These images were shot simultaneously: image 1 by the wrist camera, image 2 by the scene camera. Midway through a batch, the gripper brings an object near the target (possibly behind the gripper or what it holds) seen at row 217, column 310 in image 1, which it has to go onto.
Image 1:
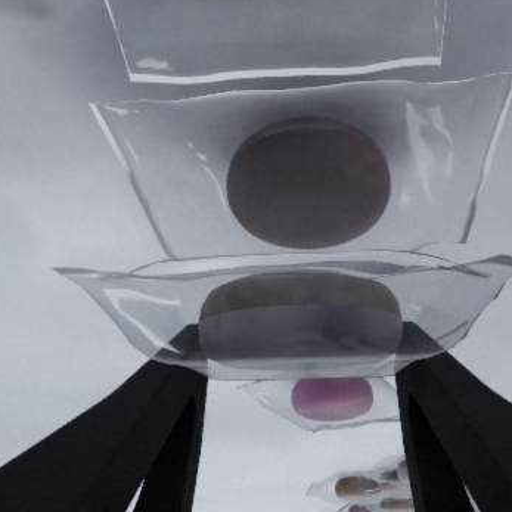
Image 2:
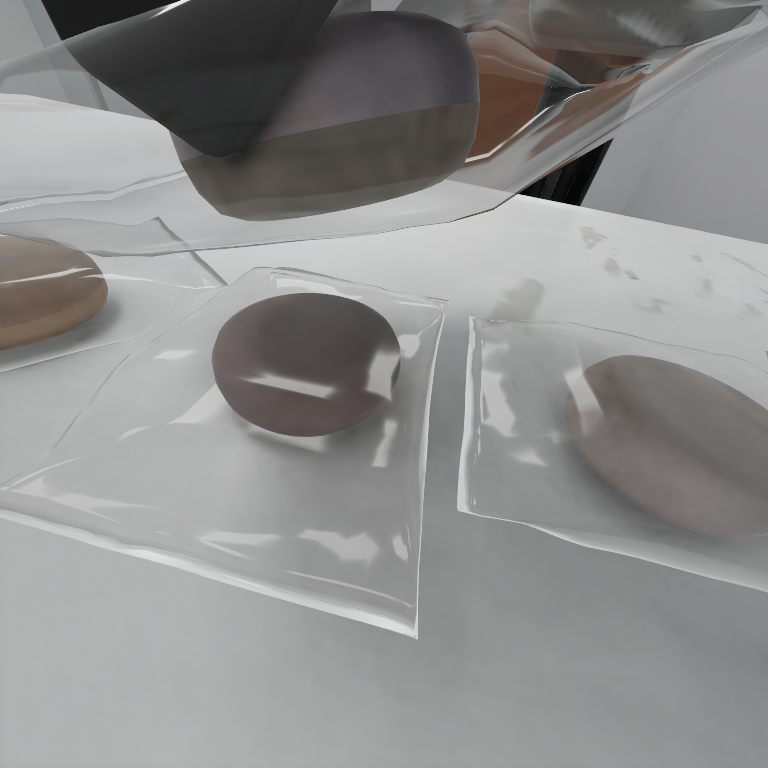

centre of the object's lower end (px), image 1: (298, 283)
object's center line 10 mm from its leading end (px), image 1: (299, 330)
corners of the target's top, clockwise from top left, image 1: (190, 151), (420, 137), (399, 265), (231, 274)
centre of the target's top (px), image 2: (310, 322)
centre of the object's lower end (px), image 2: (342, 207)
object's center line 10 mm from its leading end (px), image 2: (326, 129)
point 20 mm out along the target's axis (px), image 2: (303, 218)
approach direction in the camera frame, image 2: [-0.11, 0.72, 0.69]
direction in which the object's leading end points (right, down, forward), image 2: [0.15, 0.76, 0.63]
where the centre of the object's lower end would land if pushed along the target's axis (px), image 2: (341, 321)
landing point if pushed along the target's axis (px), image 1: (297, 202)
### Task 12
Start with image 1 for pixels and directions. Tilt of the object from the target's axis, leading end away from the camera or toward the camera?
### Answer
toward
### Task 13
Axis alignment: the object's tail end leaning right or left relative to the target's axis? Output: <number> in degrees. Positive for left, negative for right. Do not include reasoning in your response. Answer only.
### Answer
0
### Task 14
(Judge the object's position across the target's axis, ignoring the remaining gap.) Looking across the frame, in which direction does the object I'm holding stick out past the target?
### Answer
To the left.
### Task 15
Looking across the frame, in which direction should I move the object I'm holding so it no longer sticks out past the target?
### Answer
To the right.
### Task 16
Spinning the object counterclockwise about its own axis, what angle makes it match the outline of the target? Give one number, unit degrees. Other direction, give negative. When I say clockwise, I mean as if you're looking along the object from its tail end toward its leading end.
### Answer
2
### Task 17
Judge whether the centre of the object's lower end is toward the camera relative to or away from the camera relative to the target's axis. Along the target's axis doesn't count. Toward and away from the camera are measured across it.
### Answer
toward
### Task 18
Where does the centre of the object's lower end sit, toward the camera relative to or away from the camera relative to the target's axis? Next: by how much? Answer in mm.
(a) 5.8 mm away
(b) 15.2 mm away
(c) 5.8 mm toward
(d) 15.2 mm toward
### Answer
c
